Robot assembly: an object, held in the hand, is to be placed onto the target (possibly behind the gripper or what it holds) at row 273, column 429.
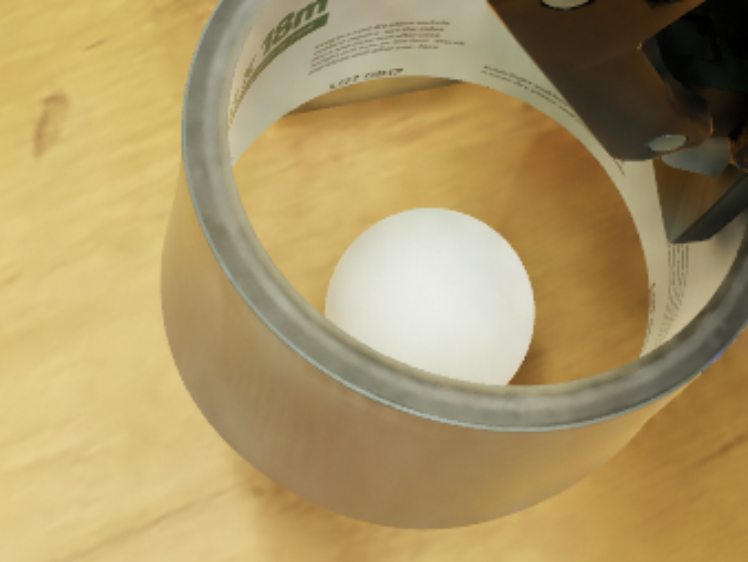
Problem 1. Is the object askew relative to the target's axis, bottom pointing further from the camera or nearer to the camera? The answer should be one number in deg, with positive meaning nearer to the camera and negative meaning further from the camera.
3
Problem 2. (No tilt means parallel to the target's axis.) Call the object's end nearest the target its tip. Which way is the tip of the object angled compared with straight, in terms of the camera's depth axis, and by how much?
Toward the camera, 3°
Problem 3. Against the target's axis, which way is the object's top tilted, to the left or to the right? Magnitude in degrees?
12° right
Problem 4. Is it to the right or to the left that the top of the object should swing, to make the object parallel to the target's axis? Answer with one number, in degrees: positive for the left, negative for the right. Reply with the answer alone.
12
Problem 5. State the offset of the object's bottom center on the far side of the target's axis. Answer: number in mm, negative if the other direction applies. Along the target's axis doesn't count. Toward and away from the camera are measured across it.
-4.6
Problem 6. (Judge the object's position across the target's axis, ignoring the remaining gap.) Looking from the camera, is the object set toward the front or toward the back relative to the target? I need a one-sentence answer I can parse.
It is set toward the front.
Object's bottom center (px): x=428, y=266
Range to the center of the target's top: 28.9 cm
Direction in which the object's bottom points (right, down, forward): [-0.24, 0.49, 0.84]
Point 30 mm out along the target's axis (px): x=428, y=203
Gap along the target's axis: 14.3 mm
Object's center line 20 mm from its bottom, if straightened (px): x=427, y=218
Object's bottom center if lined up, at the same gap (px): x=428, y=242
